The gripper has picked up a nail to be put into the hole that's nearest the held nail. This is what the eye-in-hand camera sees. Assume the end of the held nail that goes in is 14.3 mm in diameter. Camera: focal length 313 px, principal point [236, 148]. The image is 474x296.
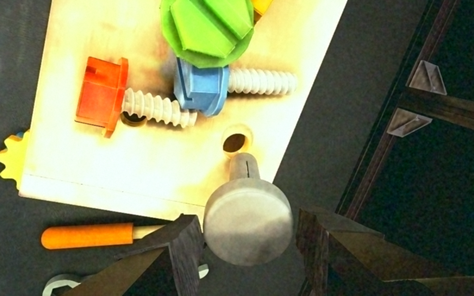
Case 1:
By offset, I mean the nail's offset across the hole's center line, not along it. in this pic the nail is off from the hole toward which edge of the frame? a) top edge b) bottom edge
b
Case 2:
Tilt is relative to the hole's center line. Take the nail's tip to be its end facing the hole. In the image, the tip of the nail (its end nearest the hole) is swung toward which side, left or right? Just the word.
right
